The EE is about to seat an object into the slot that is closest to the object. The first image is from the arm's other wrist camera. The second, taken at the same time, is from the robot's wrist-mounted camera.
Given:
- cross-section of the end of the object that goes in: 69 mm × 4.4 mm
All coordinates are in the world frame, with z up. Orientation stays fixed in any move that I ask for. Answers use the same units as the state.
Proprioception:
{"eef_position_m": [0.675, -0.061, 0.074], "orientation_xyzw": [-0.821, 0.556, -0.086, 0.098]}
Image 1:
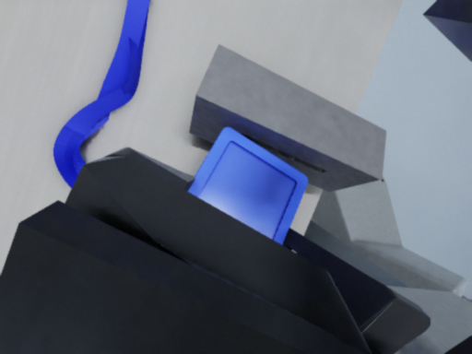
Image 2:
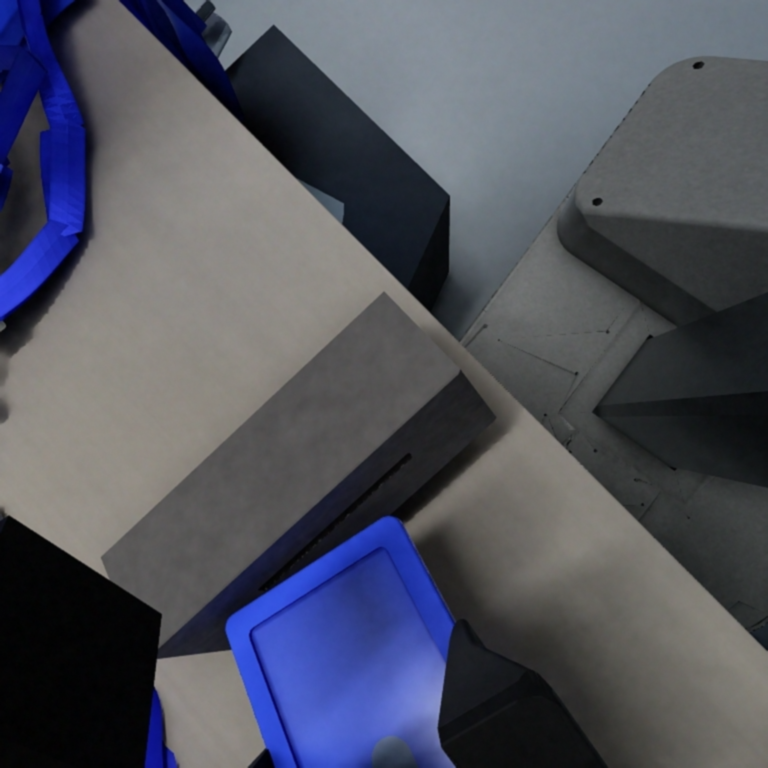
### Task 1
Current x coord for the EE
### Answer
0.675
